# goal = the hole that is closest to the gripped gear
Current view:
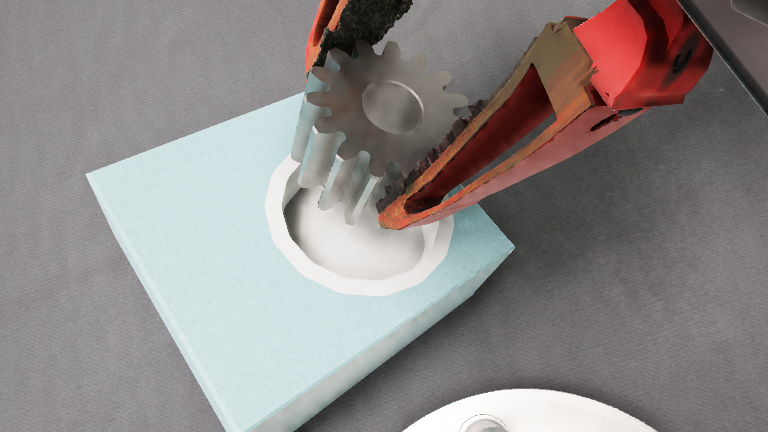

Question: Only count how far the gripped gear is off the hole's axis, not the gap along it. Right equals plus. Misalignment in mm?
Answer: -2.9 mm

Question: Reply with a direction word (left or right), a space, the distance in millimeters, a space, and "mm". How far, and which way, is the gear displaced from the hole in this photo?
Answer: left 2.9 mm

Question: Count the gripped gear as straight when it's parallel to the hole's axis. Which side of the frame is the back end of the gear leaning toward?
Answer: Right

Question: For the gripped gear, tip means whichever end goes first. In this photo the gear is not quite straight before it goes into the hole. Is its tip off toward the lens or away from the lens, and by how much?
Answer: Away from the lens, 3°

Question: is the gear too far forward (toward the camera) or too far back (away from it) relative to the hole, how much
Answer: too far back, 9.8 mm

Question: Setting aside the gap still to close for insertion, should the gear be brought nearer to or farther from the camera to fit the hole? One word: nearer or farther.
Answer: nearer
